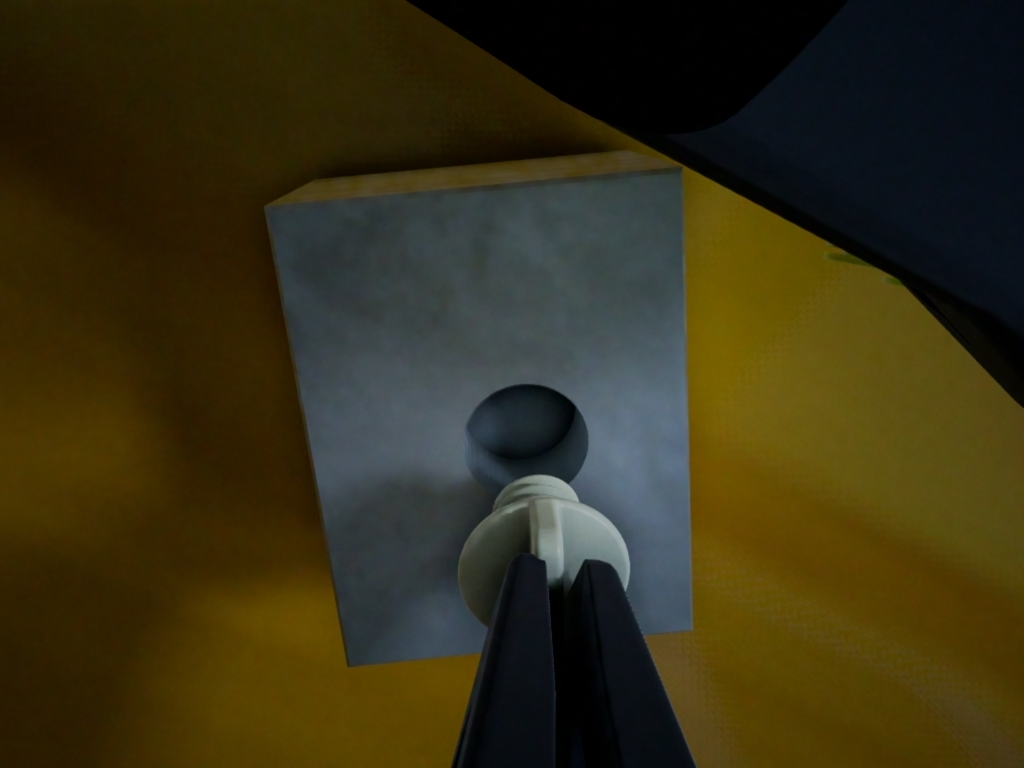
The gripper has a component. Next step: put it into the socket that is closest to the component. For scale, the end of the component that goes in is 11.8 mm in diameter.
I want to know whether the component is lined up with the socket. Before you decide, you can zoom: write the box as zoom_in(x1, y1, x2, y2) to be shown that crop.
zoom_in(230, 310, 660, 740)
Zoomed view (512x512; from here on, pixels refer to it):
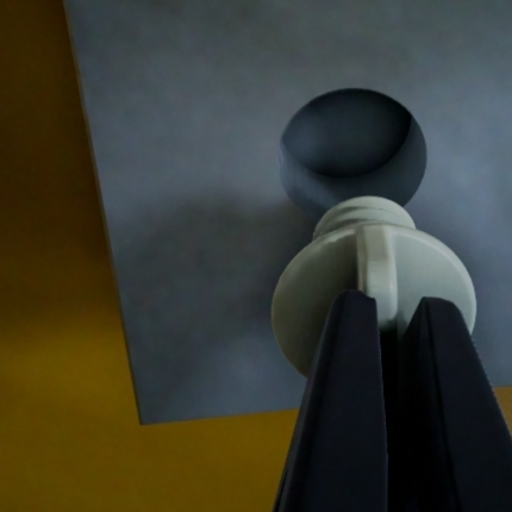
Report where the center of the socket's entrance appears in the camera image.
[352, 159]
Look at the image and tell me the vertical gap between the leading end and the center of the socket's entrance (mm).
3.5 mm
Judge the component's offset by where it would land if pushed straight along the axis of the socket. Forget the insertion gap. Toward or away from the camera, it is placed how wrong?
Too far away from the camera
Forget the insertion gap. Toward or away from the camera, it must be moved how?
Toward the camera
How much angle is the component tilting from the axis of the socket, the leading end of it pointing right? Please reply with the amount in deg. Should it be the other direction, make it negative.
1
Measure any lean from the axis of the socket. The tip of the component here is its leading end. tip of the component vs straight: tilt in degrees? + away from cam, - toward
-4°
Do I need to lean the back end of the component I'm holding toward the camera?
Yes.
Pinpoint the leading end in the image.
[365, 234]
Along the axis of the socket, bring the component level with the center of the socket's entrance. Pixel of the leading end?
[362, 221]
